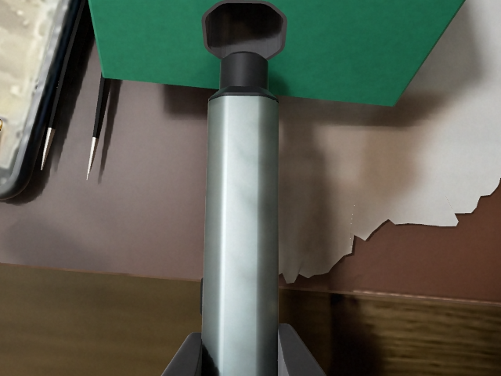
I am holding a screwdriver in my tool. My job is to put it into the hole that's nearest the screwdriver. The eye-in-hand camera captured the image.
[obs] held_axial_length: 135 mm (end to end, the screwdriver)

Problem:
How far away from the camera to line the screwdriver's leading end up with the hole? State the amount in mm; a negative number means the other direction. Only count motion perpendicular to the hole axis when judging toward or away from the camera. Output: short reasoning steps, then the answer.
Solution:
Leading end at (244, 60), hole at (244, 33)
Gap along the axis ≈ 3.3 mm
Pushed straight in, it lands at (244, 49)
Its miss has a component of 16.2 px further from the camera
Scale that way ≈ 2.99 px/mm
Offset = 16.2 / 2.99 = 5.4 mm
Answer: -5.4

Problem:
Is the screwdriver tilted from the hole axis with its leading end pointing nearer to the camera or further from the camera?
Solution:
Nearer

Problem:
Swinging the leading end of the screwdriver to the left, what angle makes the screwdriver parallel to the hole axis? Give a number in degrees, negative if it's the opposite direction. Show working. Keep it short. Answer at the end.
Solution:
Leading end at (244, 60)
50 mm back along its center line: (241, 268)
If it were straight, that would be at (240, 255)
The difference has a component of 1.0 px to the right
At about 4.73 px/mm, that's 1.0 / 4.73 = 0.2 mm
Its tail end leans asin(0.2 / 50) = 0° that way
Answer: 0

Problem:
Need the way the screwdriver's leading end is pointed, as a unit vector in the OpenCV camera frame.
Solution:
[0.01, -0.98, 0.18]

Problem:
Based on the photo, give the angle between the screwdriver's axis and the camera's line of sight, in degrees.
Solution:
65

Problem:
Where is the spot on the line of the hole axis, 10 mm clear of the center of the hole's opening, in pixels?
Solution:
(243, 66)
